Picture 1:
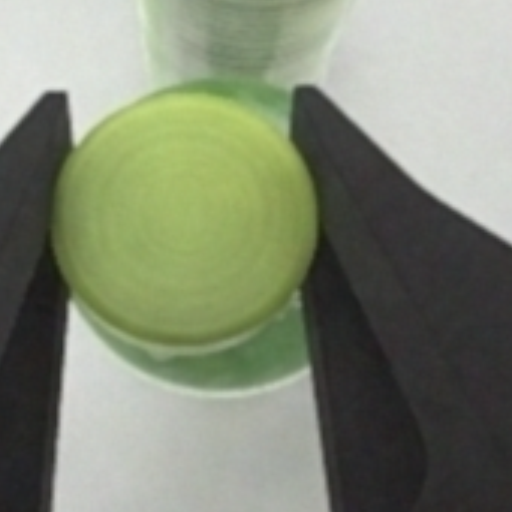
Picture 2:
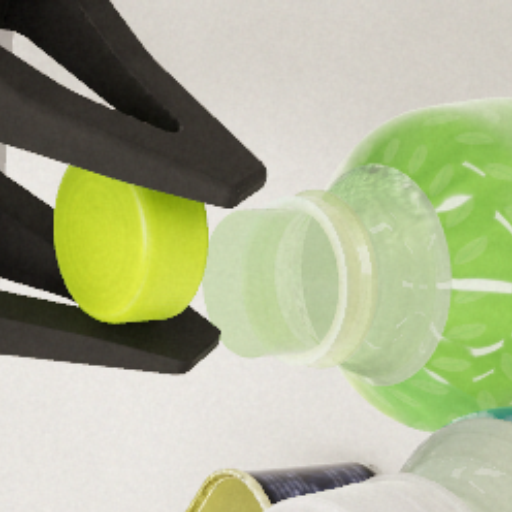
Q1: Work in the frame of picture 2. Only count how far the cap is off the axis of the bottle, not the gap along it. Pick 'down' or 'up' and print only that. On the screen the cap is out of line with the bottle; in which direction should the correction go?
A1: down
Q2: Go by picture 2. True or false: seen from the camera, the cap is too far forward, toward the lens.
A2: False
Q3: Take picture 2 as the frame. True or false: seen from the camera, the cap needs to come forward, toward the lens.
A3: True
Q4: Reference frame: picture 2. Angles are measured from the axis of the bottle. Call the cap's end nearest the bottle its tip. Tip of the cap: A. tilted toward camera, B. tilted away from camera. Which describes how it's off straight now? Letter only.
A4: B
